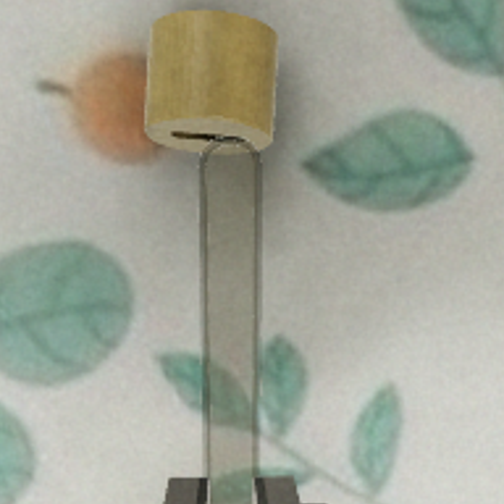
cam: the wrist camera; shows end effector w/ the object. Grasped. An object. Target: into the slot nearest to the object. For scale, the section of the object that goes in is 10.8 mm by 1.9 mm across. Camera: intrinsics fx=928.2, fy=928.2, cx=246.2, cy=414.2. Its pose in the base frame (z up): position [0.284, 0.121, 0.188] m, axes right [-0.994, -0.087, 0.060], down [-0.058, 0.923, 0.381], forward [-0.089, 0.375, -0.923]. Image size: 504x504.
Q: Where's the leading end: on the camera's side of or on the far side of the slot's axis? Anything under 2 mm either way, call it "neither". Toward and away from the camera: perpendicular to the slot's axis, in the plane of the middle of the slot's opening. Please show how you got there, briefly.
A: Leading end at (230, 136), slot at (208, 137)
Gap along the axis ≈ 0.7 mm
Pushed straight in, it lands at (230, 132)
Its miss has a component of 6.8 px towards the camera
Scale that way ≈ 1.58 px/mm
Offset = 6.8 / 1.58 = 4.3 mm
=> camera's side

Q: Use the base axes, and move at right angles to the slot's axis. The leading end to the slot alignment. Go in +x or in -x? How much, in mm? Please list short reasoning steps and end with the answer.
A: Move right ≈ -3.7 mm, along [-1.00, -0.01, 0.04]
Move away from the camera ≈ 4.3 mm, along [-0.04, 0.35, -0.94]
x: -3.7 × -1.0 + 4.3 × -0.04 = 3.5 mm
=> +x, 3.5 mm

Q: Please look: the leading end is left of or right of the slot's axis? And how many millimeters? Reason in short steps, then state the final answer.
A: Leading end at (230, 136), slot at (208, 137)
Gap along the axis ≈ 0.7 mm
Pushed straight in, it lands at (230, 132)
Its miss has a component of 21.4 px right
Scale that way ≈ 5.81 px/mm
Offset = 21.4 / 5.81 = 3.7 mm
=> right, 3.7 mm

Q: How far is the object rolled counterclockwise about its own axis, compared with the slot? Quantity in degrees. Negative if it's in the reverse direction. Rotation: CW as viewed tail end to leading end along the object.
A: 7

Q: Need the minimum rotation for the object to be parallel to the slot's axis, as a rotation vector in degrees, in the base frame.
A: [-2, 1, -3]

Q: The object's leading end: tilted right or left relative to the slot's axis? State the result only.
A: left

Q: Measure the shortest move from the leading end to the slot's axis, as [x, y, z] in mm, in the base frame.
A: [3.5, 1.6, -4.2]

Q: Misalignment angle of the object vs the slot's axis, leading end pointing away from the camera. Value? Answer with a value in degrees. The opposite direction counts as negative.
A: 1

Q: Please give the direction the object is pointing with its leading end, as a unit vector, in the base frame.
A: [0.06, -0.92, -0.38]
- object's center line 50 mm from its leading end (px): (231, 429)
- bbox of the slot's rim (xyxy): [171, 131, 246, 142]
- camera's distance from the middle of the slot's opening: 16.9 cm
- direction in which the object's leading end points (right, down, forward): [-0.01, -1.00, 0.00]
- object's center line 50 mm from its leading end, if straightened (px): (212, 429)
